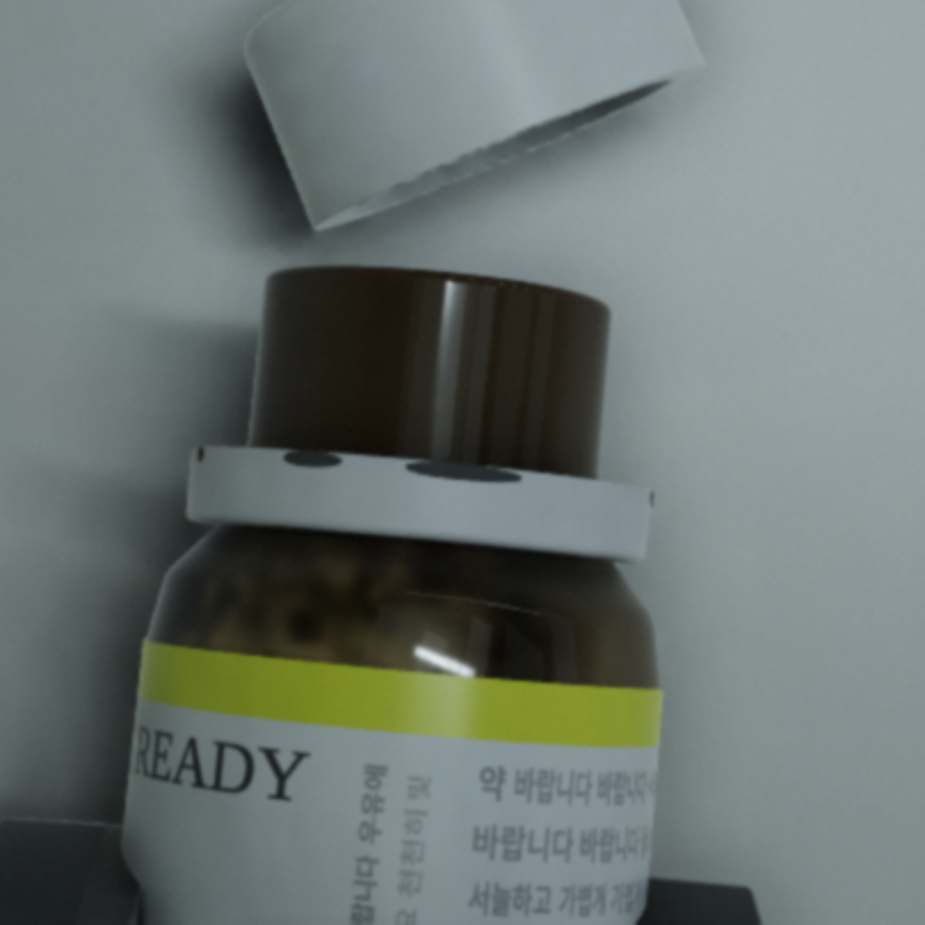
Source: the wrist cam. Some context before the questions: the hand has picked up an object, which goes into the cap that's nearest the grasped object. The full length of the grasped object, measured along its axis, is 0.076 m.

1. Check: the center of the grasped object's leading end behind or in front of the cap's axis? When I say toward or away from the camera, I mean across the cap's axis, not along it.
In front

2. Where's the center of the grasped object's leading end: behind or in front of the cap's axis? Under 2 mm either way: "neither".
In front

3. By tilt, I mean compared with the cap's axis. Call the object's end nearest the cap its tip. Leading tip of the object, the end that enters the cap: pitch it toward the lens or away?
Toward the lens

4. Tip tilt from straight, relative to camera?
7° away from the camera.

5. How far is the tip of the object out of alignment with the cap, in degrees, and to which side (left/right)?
28 degrees, right

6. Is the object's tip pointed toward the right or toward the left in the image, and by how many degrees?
Toward the right, 28°
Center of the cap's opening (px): x=509, y=148
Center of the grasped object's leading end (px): x=438, y=290
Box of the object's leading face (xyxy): [265, 263, 611, 314]
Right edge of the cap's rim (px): x=672, y=81
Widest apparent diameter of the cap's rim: 352 px
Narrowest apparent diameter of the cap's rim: 19 px
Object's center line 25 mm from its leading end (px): x=387, y=830
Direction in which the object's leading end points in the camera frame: [0.09, -0.98, 0.15]
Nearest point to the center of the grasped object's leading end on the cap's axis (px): x=550, y=246
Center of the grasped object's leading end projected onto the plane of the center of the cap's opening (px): x=395, y=184
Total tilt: 28°
